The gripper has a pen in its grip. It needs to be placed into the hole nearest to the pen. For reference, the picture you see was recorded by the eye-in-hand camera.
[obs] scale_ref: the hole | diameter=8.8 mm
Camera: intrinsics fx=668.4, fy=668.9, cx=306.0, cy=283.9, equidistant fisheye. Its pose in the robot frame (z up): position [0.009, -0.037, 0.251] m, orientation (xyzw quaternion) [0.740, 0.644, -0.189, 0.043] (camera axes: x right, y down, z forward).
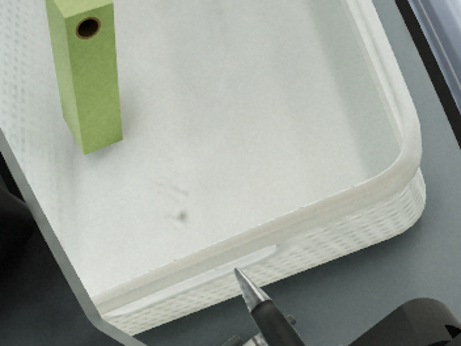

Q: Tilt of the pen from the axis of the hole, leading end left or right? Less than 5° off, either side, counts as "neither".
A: neither
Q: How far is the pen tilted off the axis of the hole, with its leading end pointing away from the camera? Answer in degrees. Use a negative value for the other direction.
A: -1
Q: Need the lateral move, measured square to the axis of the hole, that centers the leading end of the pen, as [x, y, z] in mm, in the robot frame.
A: [-1.6, 2.9, 1.1]
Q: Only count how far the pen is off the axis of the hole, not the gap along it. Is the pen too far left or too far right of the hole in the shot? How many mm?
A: Left, 3 mm
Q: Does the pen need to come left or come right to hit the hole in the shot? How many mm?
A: Right, 3 mm
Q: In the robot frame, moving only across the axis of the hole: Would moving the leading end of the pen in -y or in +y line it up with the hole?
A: +y
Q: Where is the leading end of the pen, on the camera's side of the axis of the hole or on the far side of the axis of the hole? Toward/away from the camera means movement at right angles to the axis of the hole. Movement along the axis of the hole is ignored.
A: Far side
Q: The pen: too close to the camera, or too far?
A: Too far
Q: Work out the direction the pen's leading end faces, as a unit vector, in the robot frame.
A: [-0.87, -0.48, 0.02]
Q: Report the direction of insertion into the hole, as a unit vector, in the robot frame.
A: [-0.87, -0.49, 0.00]
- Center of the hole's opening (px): (88, 28)
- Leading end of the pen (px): (235, 268)
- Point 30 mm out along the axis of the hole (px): (116, 71)
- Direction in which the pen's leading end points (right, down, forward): [-0.55, -0.77, 0.33]
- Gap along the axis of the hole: 124 mm
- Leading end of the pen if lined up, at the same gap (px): (242, 261)
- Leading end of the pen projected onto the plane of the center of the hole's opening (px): (83, 34)
